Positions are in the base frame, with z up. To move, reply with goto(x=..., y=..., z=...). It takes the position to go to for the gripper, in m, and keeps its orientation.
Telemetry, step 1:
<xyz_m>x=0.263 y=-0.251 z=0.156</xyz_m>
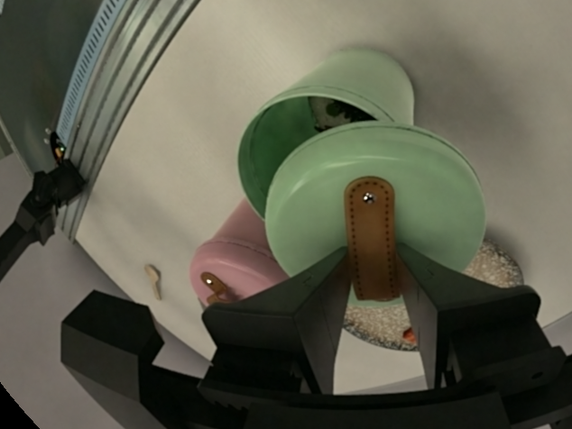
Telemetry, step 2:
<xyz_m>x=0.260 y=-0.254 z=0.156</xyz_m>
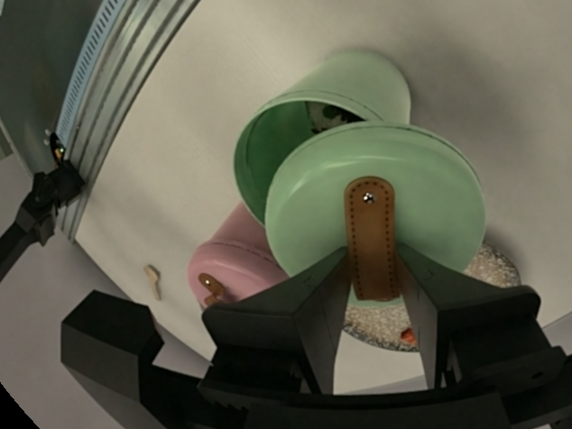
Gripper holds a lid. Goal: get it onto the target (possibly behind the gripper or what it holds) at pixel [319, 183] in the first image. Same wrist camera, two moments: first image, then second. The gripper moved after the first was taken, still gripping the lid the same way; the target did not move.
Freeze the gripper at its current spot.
goto(x=0.260, y=-0.254, z=0.156)
